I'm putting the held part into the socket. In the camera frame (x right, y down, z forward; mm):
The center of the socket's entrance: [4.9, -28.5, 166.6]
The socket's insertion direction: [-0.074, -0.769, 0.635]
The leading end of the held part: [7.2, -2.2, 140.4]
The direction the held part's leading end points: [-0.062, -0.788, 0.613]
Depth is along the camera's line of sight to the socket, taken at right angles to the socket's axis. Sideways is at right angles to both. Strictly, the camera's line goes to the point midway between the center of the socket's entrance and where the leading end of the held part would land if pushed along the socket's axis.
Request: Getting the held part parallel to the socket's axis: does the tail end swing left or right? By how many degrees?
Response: 1° right
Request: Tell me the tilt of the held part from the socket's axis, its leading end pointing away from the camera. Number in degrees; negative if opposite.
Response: -2
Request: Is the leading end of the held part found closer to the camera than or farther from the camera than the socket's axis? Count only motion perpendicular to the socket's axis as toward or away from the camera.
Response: Closer
